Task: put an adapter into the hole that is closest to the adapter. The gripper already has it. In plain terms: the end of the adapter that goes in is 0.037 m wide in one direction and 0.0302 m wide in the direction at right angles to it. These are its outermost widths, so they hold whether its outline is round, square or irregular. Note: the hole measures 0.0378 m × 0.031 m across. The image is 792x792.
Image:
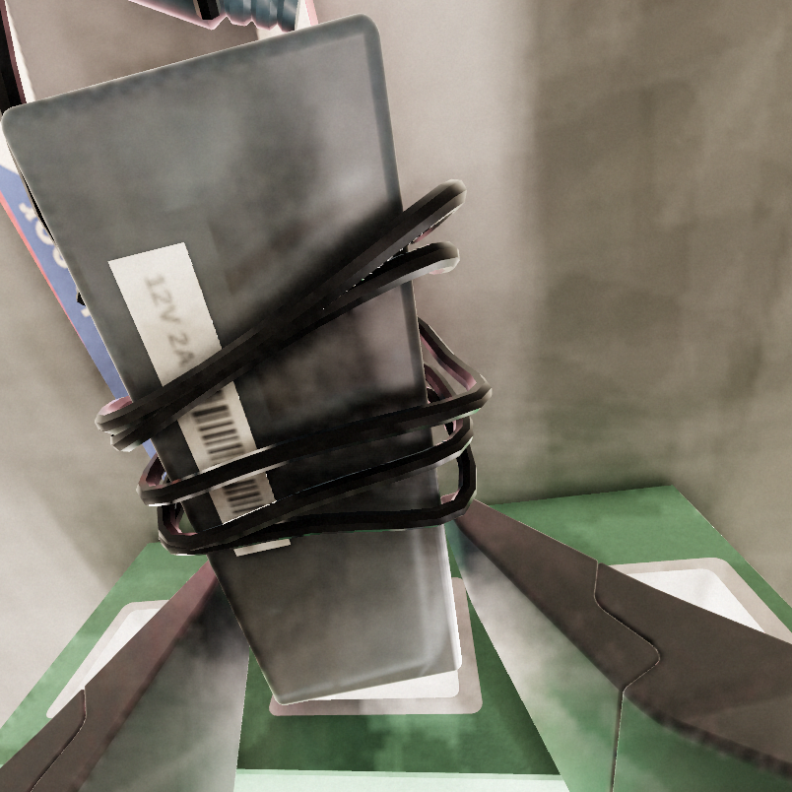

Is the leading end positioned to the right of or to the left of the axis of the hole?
Left
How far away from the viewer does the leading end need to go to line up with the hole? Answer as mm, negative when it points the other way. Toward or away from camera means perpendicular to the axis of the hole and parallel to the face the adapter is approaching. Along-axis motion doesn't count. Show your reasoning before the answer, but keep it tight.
Leading end at [362, 631], hole at [375, 639]
Gap along the axis ≈ 10.3 mm
Pushed straight in, it lands at [371, 660]
Its miss has a component of 19.9 px toward the viewer
Scale that way ≈ 3.46 px/mm
Offset = 19.9 / 3.46 = 5.8 mm
Answer: +5.8
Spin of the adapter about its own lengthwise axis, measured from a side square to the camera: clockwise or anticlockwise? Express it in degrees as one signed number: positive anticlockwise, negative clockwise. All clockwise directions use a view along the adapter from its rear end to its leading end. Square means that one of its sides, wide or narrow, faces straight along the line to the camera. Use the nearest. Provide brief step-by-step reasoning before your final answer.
Across its leading end, its midline runs from [282, 648] to [444, 614]
Square to the camera, that would run from [282, 656] to [441, 607]
So it's rolled about 7° clockwise
Answer: -7
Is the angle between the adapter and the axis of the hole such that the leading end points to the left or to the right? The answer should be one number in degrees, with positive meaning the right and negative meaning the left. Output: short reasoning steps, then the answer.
Leading end at [362, 631]
50 mm back along its center line: [303, 425]
If it were straight, that would be at [300, 428]
The difference has a component of 3.9 px to the right
At about 6.06 px/mm, that's 3.9 / 6.06 = 0.6 mm
Its rear end leans asin(0.6 / 50) = 1° that way, so its leading end points to the left
Answer: -1
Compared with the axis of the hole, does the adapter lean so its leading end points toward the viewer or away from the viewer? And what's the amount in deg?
1 degree toward
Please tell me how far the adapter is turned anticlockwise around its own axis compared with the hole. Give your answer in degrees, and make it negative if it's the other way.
+11
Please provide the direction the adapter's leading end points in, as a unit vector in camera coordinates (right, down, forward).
[0.21, 0.85, 0.48]
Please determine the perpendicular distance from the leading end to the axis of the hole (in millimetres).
6.2
